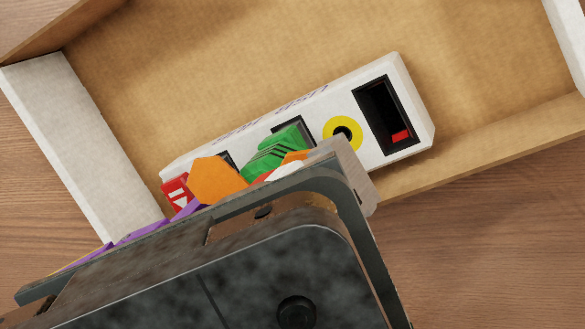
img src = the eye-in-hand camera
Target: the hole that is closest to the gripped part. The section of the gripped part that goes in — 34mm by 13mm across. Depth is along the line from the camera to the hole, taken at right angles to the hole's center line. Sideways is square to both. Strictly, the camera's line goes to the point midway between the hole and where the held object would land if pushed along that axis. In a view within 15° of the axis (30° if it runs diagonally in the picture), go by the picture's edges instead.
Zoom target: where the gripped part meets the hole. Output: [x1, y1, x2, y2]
[280, 50, 490, 260]
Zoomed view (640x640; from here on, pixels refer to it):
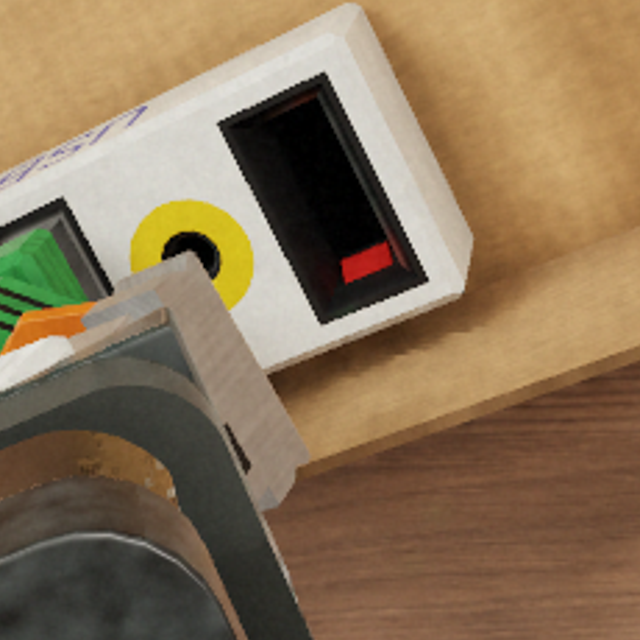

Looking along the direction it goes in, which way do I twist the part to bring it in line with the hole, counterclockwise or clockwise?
Twist it 2° clockwise.

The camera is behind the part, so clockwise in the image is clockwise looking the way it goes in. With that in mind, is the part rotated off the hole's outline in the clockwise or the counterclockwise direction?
It's rotated off in the counterclockwise direction.

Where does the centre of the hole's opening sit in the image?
[322, 202]

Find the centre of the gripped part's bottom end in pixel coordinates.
[220, 362]

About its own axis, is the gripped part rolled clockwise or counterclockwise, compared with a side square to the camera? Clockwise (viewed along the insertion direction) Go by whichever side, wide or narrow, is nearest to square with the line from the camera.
clockwise

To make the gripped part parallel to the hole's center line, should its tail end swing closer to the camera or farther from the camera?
closer

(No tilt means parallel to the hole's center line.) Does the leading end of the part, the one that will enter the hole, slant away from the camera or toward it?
toward

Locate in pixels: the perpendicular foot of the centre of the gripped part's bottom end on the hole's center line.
[244, 374]

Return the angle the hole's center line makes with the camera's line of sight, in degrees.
19°

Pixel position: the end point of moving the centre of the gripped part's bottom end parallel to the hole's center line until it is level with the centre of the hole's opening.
[304, 193]

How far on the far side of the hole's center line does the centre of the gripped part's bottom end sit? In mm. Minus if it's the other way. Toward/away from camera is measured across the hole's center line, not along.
-0.1

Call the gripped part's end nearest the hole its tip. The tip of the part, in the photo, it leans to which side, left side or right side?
right

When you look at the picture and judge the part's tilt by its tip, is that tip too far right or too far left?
The tip is too far right.

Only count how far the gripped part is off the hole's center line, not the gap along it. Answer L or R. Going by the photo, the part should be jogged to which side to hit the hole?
R

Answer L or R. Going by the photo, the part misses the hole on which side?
L

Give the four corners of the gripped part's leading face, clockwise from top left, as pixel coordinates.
[127, 274], [196, 245], [314, 450], [242, 472]

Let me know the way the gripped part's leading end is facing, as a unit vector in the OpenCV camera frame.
[0.47, -0.46, 0.75]
